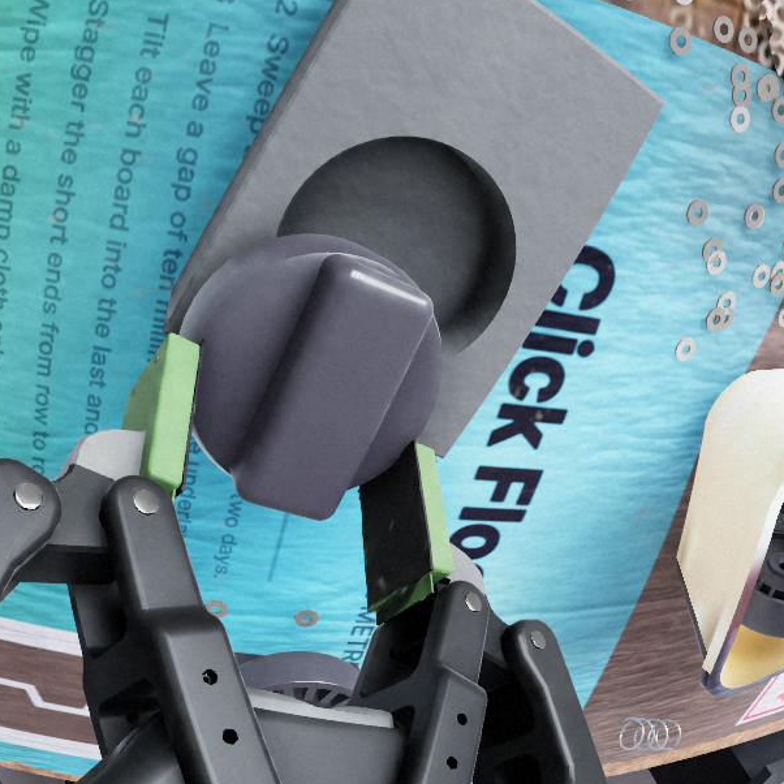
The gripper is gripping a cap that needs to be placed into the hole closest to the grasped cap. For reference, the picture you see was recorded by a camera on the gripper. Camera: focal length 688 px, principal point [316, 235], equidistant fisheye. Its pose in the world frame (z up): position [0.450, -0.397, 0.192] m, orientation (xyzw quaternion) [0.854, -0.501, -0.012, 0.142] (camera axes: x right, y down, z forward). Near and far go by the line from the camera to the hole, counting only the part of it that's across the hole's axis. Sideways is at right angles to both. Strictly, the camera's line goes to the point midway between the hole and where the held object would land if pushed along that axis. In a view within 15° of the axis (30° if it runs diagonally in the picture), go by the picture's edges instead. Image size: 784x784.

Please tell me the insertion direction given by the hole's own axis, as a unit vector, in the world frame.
[0.00, 0.00, -1.00]
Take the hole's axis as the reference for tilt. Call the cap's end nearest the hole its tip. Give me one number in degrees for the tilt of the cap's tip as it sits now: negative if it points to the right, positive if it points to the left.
+10°
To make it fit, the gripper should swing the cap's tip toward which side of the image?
Right
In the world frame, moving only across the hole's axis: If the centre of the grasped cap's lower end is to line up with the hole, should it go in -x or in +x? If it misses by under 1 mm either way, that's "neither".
+x
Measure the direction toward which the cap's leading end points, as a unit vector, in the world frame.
[-0.15, 0.08, -0.99]
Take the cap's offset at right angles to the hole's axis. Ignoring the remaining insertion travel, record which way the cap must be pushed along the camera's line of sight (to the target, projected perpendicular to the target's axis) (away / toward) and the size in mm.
Toward, 9.1 mm
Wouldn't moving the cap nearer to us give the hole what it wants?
Yes
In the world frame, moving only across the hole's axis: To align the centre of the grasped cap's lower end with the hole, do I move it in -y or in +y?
-y
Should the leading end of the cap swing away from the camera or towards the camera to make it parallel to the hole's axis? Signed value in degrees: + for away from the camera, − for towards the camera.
-1
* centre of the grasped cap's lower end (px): [303, 359]
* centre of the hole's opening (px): [399, 262]
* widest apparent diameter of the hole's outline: 250 px
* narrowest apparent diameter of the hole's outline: 232 px
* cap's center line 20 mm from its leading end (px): [325, 389]
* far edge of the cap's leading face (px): [353, 453]
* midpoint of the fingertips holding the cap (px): [289, 410]
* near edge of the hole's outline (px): [348, 148]
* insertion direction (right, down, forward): [-0.12, -0.26, 0.96]
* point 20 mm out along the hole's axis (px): [420, 288]
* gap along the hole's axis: 7.4 mm
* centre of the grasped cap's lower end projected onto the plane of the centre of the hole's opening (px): [300, 346]
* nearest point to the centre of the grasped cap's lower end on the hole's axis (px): [406, 271]
